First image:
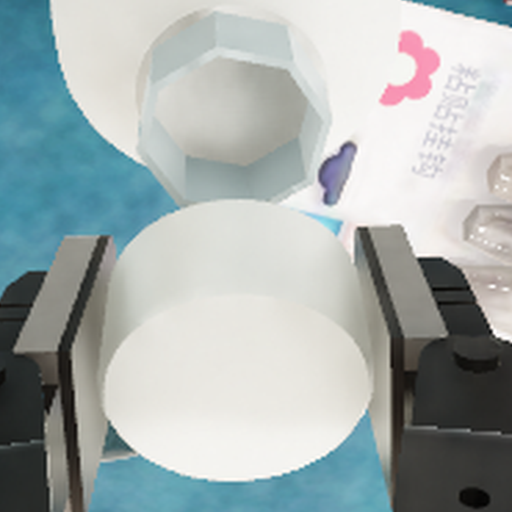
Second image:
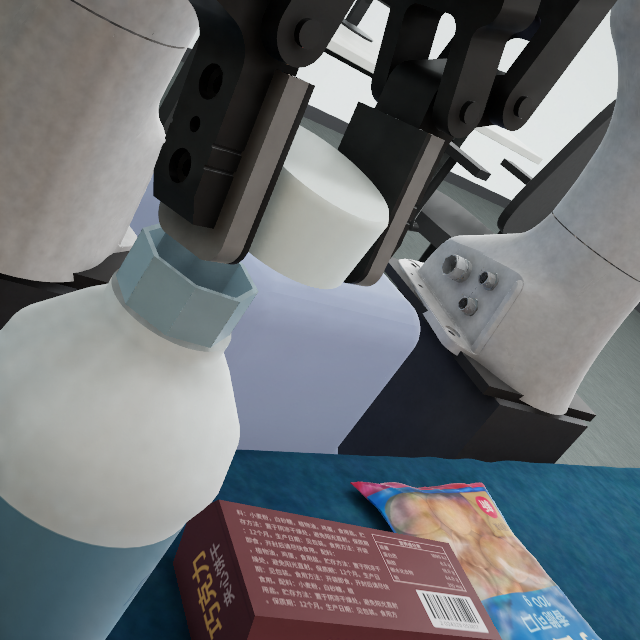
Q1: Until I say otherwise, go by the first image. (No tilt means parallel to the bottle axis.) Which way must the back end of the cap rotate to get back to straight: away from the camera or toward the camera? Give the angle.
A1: Toward the camera, 5°

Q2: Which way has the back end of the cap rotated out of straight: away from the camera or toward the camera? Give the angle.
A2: Away from the camera, 5°

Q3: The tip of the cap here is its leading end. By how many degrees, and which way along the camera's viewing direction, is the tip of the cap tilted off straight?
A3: 5° toward the camera

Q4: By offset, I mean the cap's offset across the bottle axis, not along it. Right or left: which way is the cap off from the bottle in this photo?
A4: It's off to the left.

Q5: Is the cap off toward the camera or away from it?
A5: away
